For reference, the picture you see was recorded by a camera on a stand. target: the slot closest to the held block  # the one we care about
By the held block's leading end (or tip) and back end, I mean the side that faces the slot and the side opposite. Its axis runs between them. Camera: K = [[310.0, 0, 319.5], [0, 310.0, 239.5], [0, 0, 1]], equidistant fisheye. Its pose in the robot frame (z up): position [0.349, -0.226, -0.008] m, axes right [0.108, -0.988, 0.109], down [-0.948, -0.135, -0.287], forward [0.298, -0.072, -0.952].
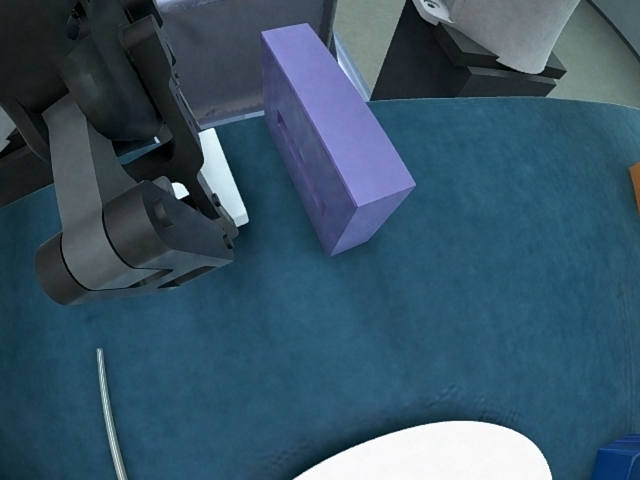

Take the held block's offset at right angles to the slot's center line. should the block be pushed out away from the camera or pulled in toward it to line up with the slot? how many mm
pulled in toward the camera, 23 mm
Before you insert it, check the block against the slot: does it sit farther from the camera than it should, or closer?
Farther
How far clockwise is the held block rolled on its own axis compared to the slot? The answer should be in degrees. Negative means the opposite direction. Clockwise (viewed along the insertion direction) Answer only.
-1
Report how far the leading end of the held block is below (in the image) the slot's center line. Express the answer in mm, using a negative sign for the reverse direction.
-6
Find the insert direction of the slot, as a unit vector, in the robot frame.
[0.51, -0.86, 0.00]
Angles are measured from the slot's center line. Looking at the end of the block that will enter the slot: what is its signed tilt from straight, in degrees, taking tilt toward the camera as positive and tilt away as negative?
-2°
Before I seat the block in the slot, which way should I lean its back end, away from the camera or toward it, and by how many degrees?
Away from the camera, by 2 degrees.
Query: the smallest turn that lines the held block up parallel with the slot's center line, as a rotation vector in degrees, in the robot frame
[-1, -1, -1]
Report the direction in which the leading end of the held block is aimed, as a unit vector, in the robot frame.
[0.52, -0.85, -0.02]
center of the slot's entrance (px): (299, 160)
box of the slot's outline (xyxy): [277, 108, 326, 218]
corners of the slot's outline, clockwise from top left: (277, 108), (326, 207), (322, 218), (277, 123)
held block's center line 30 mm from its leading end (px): (176, 193)
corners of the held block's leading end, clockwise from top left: (213, 126), (247, 213), (249, 222), (217, 139)
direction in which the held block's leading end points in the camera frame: [0.90, -0.37, 0.24]
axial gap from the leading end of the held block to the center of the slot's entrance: 31 mm
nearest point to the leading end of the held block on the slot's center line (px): (235, 182)
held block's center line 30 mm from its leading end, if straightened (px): (176, 192)
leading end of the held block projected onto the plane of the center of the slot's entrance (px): (285, 152)
